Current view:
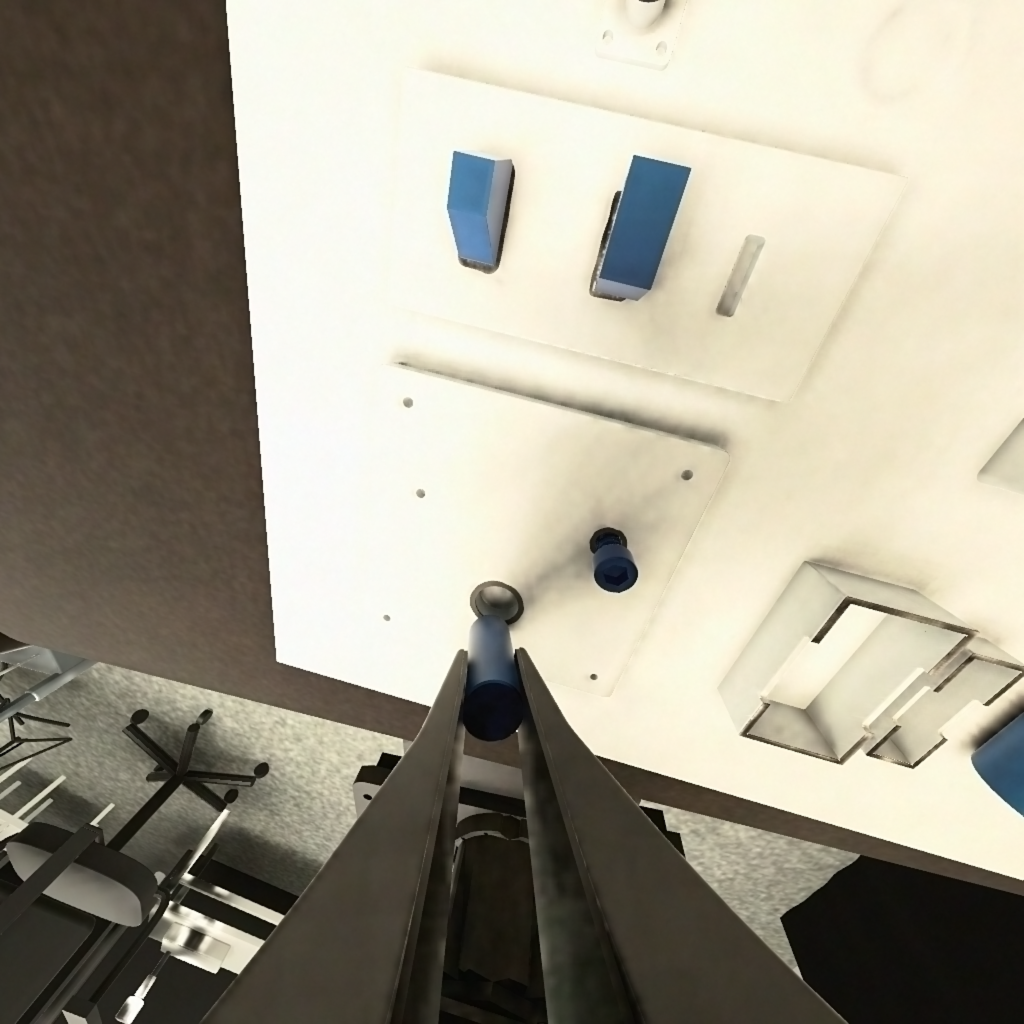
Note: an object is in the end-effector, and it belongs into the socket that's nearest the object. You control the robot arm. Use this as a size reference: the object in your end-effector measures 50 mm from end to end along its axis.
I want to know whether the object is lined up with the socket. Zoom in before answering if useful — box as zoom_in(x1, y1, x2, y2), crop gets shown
zoom_in(340, 560, 620, 840)
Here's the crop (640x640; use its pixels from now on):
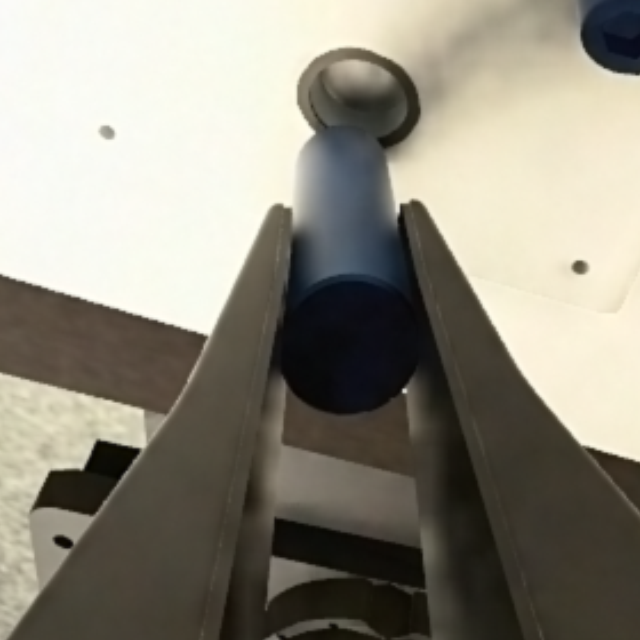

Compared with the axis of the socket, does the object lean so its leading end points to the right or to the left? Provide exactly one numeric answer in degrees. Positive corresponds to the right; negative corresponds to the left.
-7

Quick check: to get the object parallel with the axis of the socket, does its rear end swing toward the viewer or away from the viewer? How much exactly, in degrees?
away, 24°

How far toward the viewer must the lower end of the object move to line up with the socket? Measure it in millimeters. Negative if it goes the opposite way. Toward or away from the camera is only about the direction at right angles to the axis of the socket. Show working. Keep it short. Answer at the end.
Leading end at [341, 169], socket at [358, 102]
Gap along the axis ≈ 5.0 mm
Pushed straight in, it lands at [347, 149]
Its miss has a component of 48.7 px away from the viewer
Scale that way ≈ 4.53 px/mm
Offset = 48.7 / 4.53 = 10.8 mm
Answer: 10.8

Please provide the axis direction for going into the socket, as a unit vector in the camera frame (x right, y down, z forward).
[0.14, -0.39, 0.91]
